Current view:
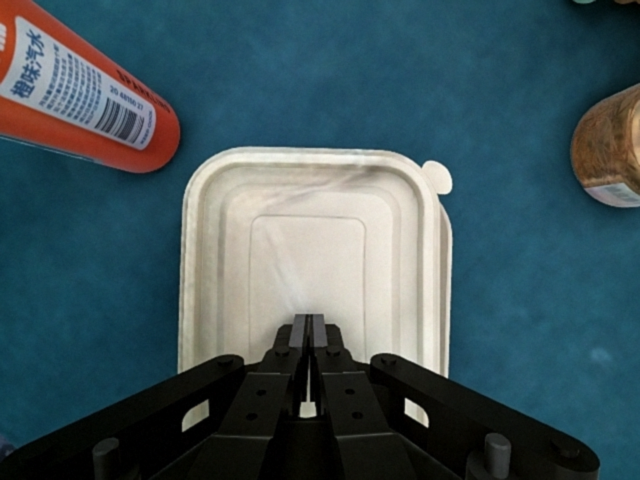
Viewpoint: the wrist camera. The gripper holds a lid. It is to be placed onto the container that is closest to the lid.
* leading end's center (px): (314, 329)
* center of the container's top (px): (327, 347)
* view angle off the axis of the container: 20°
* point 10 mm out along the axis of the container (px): (328, 355)
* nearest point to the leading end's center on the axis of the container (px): (328, 355)
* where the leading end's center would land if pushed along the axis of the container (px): (314, 323)
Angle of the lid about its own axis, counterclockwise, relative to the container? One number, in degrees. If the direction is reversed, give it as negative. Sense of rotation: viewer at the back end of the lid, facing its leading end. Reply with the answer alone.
-1
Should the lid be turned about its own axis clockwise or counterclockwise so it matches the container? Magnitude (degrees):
counterclockwise, 1°
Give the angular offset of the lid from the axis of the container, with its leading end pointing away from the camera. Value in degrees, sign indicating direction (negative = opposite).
3
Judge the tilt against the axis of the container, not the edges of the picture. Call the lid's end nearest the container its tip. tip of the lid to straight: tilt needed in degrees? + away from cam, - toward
-3°
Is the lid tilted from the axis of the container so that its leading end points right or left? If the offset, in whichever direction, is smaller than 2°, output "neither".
neither
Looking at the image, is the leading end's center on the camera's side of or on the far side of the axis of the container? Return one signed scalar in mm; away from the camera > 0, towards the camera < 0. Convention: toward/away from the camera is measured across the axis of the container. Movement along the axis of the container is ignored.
-14
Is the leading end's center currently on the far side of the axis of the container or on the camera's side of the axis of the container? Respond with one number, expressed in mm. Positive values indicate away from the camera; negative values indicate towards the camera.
-14
